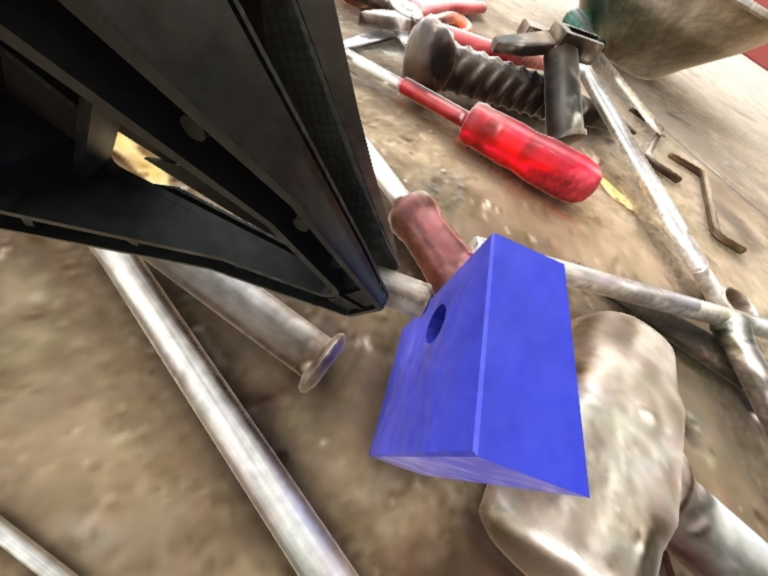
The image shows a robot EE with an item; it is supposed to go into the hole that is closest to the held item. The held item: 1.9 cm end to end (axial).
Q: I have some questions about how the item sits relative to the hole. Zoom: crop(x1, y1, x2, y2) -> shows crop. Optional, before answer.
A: crop(360, 260, 490, 390)
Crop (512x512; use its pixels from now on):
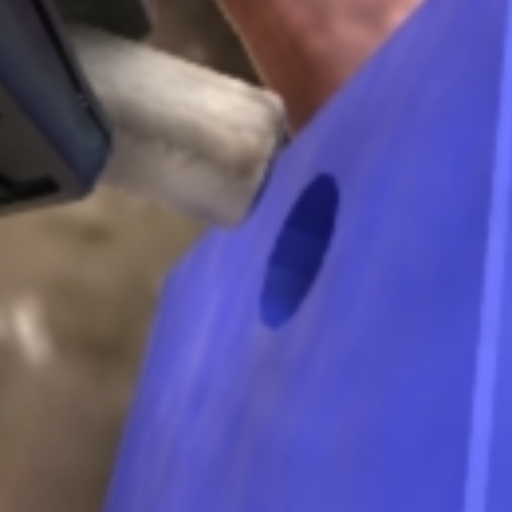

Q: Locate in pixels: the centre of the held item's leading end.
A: (260, 166)

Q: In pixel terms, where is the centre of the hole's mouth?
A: (297, 250)

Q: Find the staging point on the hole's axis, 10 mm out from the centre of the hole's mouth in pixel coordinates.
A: (168, 197)

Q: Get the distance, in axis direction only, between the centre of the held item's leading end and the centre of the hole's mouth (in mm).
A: 5.3

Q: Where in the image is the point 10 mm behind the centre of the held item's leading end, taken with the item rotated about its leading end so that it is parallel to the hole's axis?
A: (125, 110)

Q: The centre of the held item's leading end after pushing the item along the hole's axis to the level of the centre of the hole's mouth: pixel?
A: (330, 195)

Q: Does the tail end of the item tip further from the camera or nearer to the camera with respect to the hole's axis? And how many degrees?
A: 2.6 degrees further

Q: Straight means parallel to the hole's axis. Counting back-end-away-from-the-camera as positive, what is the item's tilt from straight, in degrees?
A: 2.6 degrees

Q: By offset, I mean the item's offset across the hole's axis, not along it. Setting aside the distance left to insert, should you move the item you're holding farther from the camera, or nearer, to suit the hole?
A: Farther

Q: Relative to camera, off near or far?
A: Near
